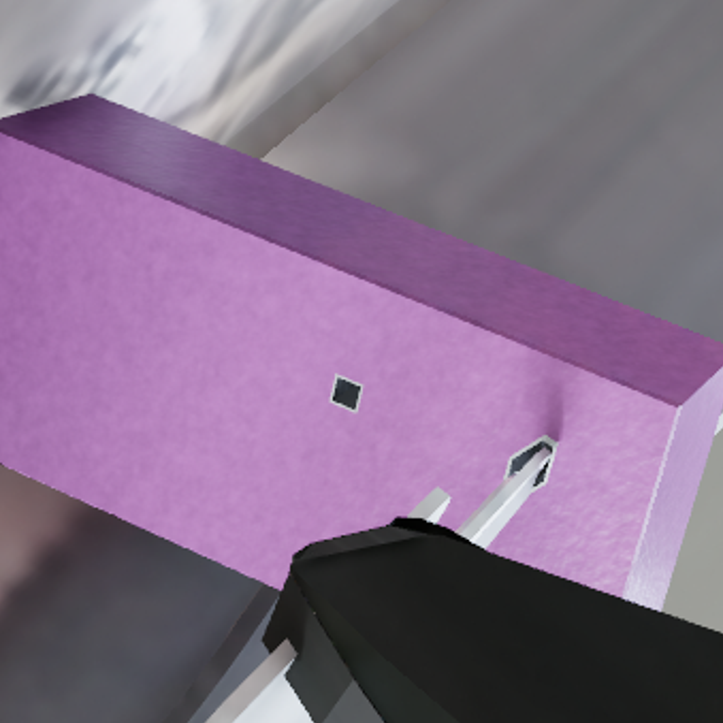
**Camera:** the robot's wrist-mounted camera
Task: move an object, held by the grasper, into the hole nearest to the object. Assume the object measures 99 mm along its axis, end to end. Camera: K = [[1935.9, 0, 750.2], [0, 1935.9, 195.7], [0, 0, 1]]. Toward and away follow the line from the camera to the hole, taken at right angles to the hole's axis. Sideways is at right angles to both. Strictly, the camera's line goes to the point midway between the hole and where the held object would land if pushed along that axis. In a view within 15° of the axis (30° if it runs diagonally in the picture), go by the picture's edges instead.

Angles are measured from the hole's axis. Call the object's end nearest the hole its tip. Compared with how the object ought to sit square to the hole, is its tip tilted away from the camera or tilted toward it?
Away from the camera
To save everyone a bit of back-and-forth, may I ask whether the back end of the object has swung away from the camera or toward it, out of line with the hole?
Toward
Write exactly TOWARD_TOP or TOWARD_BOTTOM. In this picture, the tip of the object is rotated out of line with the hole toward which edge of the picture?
TOWARD_TOP
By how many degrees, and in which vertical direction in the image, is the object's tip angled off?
4° up
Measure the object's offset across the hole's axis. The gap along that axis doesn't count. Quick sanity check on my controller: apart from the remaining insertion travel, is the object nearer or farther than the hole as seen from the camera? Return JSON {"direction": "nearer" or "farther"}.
{"direction": "nearer"}
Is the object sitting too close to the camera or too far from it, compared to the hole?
Too close
